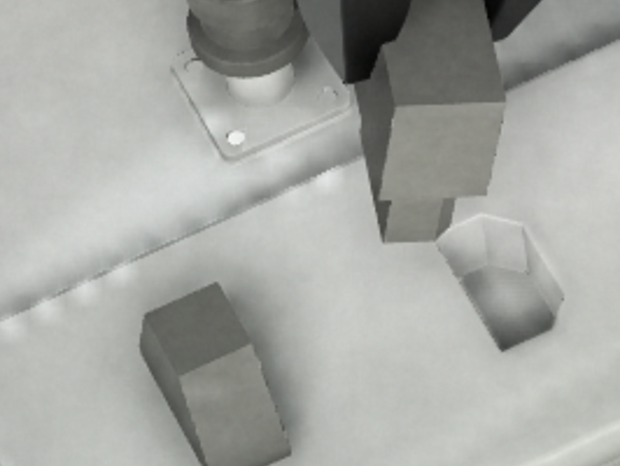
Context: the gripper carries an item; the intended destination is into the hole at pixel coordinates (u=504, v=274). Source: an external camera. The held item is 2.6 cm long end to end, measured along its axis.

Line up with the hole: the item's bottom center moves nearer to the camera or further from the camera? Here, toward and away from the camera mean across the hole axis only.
Further
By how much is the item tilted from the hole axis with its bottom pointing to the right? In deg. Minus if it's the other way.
-13
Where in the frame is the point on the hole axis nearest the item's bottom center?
(485, 139)
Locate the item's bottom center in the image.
(405, 185)
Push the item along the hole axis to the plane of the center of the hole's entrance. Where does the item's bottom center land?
(428, 320)
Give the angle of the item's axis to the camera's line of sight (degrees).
41
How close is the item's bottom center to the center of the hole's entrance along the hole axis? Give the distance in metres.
0.0278 m
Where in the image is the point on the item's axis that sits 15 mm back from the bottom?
(422, 97)
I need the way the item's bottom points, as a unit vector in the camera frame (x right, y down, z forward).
[-0.13, 0.66, 0.74]
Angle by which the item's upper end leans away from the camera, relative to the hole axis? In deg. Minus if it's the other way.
4
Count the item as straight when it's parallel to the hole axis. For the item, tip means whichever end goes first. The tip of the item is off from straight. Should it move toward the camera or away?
away
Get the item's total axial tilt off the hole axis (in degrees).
14
